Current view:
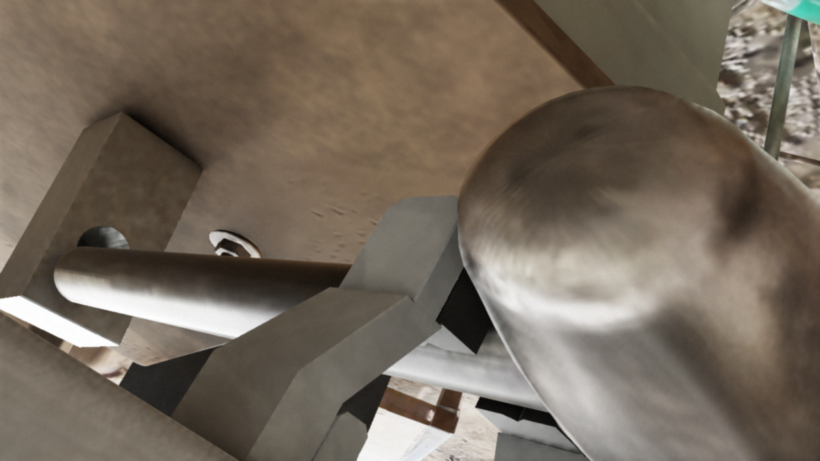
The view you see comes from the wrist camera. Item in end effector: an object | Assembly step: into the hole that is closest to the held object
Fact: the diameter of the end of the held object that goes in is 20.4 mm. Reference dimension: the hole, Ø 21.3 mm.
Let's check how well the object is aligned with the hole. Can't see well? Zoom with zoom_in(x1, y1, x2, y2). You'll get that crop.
zoom_in(0, 171, 290, 461)
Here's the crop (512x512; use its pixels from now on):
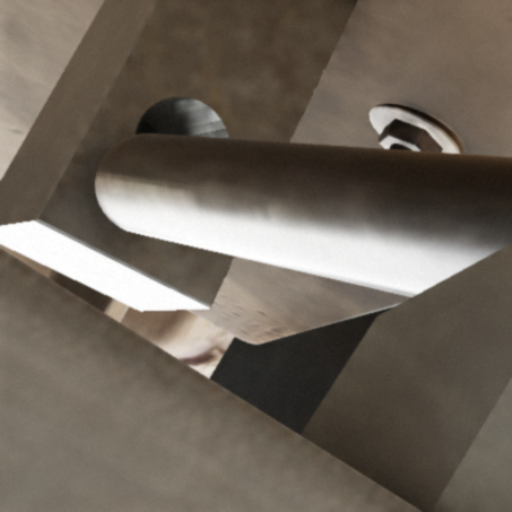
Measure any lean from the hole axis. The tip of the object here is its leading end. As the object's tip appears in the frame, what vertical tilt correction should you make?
Tip tilted down
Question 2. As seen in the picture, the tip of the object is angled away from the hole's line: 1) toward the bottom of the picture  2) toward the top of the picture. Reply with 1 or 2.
2
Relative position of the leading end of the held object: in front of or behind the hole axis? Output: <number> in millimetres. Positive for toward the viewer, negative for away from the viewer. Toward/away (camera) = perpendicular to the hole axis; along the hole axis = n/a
17
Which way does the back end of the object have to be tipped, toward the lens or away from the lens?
Away from the lens
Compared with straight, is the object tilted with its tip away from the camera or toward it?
It's tilted with its tip away from the camera.
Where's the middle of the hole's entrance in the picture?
[183, 144]
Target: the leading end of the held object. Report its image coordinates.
[147, 183]
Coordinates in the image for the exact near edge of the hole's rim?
[135, 153]
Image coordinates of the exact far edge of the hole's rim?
[228, 136]
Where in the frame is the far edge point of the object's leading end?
[198, 174]
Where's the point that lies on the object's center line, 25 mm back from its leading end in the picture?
[192, 190]
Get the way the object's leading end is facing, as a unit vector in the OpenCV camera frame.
[-0.65, -0.01, 0.76]
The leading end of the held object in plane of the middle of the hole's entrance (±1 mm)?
No
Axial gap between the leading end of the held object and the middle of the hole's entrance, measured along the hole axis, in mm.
17 mm
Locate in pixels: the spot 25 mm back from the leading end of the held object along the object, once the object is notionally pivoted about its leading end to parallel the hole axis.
[206, 173]
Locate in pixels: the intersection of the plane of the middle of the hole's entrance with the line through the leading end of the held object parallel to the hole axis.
[110, 189]
